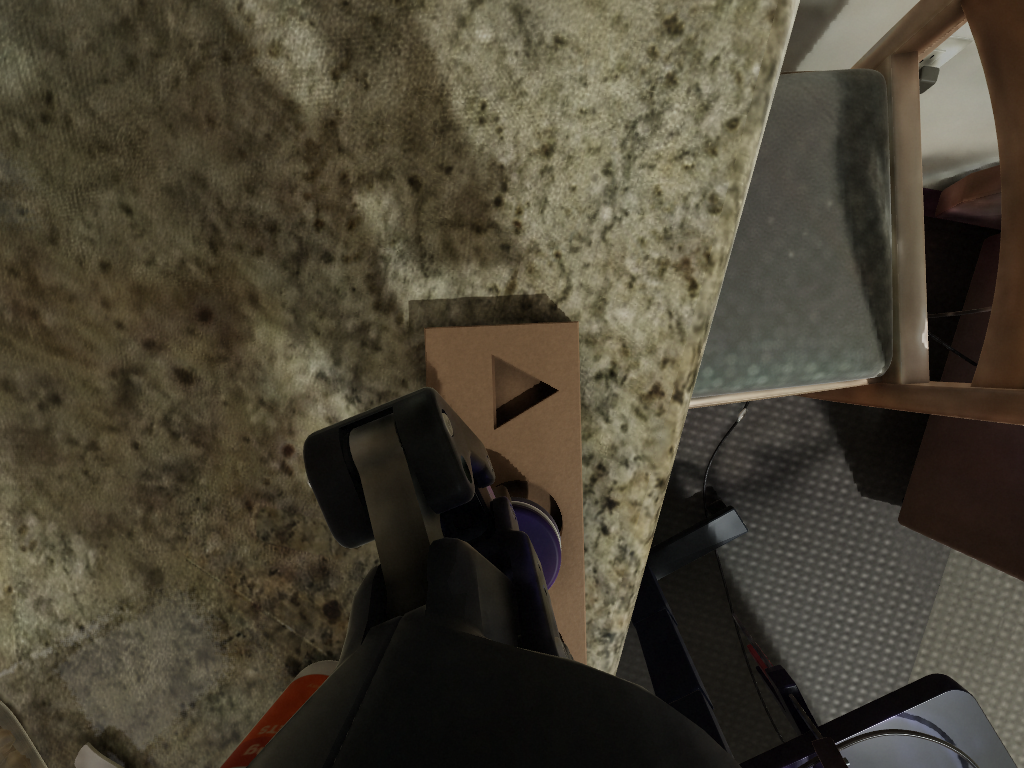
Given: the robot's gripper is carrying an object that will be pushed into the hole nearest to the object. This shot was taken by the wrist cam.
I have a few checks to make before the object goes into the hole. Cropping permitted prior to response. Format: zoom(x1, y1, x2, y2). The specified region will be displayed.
zoom(430, 450, 590, 610)
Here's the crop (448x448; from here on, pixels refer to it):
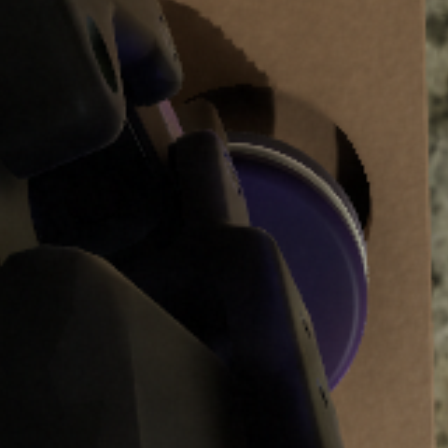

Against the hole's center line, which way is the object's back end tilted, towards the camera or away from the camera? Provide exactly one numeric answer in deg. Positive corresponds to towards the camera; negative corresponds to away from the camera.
0.9

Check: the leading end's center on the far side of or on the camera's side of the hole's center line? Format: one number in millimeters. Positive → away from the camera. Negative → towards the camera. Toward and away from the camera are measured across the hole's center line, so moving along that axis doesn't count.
3

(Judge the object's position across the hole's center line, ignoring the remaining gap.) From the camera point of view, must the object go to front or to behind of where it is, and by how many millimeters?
To front, 3 mm

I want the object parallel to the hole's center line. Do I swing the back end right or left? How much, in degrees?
left, 0.2 degrees
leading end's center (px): (236, 258)
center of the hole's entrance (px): (248, 206)
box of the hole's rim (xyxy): [127, 85, 371, 326]
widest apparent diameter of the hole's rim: 248 px
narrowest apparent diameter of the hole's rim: 236 px
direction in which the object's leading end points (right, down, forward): [0.10, -0.03, 0.99]
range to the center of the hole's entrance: 20.5 cm
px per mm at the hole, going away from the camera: 5.9
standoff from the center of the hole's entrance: 14 mm
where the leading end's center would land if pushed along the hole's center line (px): (244, 223)
